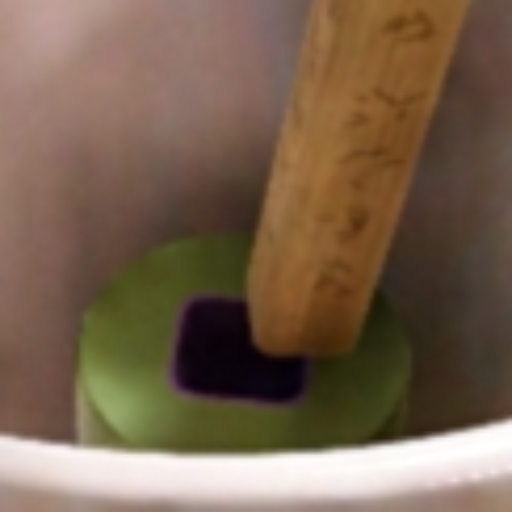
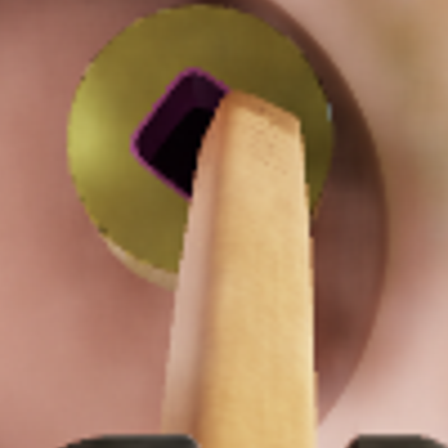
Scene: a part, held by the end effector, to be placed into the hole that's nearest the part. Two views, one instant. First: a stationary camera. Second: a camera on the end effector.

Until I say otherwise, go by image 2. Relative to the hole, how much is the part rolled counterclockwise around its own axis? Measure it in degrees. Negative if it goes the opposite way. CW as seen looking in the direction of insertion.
14
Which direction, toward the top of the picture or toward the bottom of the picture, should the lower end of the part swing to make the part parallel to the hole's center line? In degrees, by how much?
down, 11 deg
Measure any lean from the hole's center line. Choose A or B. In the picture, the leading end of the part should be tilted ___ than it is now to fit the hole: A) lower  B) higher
A
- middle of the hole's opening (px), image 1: (242, 349)
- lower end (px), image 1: (299, 315)
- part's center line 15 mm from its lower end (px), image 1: (337, 183)
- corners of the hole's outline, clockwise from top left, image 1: (186, 295), (313, 308), (301, 405), (169, 391)
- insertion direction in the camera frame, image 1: [0.03, 0.68, 0.73]
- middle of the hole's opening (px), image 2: (199, 137)
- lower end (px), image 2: (249, 140)
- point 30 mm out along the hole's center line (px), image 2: (194, 100)
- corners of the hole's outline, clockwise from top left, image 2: (190, 64), (272, 127), (209, 212), (126, 147)
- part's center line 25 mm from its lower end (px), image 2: (248, 174)
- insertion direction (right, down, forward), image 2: [-0.01, 0.28, 0.96]
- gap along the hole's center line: 1 mm
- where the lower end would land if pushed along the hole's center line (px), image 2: (249, 141)
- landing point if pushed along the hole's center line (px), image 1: (298, 330)
